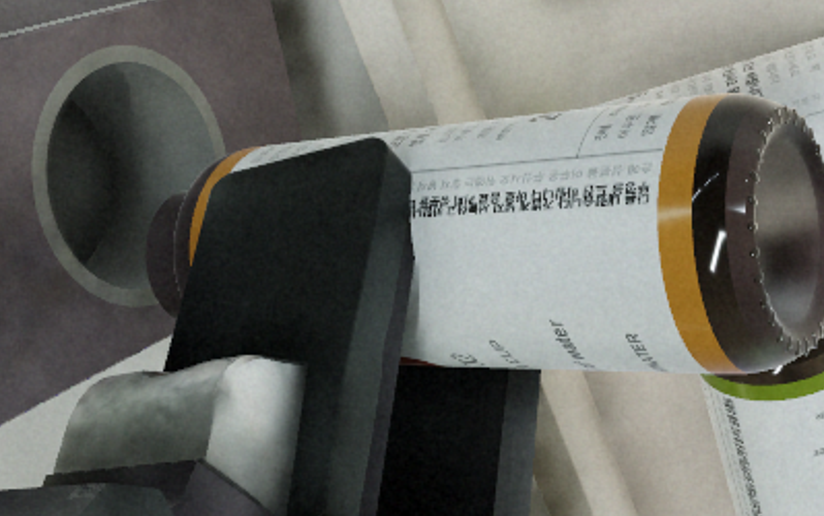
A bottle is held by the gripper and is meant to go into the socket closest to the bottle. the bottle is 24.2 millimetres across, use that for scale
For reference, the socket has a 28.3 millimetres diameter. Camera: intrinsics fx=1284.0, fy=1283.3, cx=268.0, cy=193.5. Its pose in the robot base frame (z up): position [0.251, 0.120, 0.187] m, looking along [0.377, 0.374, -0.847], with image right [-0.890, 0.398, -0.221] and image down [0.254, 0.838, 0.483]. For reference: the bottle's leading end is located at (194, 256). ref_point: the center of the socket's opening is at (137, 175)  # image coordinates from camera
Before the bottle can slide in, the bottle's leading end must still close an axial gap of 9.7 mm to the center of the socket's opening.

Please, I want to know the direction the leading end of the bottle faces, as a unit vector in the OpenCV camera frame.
[-0.75, 0.06, 0.65]

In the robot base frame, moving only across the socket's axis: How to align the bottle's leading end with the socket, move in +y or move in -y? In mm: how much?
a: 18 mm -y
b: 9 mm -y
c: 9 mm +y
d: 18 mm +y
b

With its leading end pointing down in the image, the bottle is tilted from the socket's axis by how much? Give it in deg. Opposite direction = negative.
1

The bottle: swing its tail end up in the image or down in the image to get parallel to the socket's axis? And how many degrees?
1° down

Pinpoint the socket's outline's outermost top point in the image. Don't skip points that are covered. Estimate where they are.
(131, 62)

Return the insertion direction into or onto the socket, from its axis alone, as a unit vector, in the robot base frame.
[0.92, 0.00, -0.38]

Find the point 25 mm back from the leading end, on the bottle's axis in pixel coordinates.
(363, 249)

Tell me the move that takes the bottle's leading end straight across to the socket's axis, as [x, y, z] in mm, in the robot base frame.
[-2.2, -8.5, -5.3]

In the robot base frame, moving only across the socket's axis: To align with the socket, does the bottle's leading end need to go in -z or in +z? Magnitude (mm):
5 mm -z

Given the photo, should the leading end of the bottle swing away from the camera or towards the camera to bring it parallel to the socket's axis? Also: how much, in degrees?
1° away

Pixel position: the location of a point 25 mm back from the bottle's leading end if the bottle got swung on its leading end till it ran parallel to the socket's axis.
(360, 252)

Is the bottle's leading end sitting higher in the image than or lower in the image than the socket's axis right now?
Lower

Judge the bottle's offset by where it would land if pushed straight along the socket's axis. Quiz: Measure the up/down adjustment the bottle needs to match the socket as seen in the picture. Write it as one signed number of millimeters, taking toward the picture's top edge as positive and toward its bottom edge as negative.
+10 mm

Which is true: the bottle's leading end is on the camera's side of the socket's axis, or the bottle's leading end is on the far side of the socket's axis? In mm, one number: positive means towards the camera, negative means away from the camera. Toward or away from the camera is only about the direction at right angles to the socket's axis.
0

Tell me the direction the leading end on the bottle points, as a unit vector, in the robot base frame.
[0.93, 0.00, -0.36]

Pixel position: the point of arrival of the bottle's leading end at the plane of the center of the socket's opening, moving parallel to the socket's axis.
(139, 258)
